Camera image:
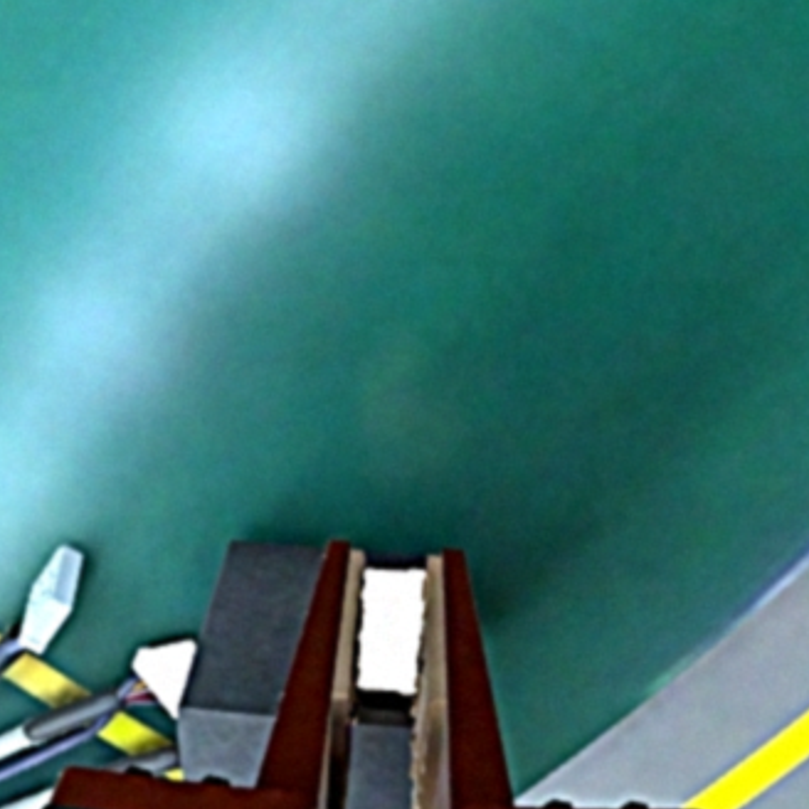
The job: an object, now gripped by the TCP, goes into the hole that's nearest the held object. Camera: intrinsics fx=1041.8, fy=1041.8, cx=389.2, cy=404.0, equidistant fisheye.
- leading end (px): (385, 683)
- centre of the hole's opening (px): (397, 695)
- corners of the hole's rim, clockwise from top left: (361, 677), (434, 682), (434, 713), (358, 708)
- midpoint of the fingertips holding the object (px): (391, 611)
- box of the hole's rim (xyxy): [358, 677, 434, 713]
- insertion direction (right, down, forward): [-0.06, 0.90, 0.43]
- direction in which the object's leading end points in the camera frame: [-0.07, 0.93, 0.36]
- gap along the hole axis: 0.7 mm
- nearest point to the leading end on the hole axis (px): (397, 692)
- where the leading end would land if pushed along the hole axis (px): (385, 686)
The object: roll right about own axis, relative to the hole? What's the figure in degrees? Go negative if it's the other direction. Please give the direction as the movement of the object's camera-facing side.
1
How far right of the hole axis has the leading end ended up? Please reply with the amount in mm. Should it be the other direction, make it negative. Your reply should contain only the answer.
-2.1
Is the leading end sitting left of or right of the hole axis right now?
left
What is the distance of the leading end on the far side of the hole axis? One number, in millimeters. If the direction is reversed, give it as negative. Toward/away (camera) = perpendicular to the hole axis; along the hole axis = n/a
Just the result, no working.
2.1
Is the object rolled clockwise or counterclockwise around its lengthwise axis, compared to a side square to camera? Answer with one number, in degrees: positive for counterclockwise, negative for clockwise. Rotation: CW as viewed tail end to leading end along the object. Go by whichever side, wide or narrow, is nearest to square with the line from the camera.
2
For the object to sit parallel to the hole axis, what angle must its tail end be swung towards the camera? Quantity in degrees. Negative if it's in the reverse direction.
4
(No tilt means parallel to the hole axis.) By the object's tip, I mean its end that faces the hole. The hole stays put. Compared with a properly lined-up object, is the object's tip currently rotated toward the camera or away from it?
The tip is rotated 4° toward the camera.
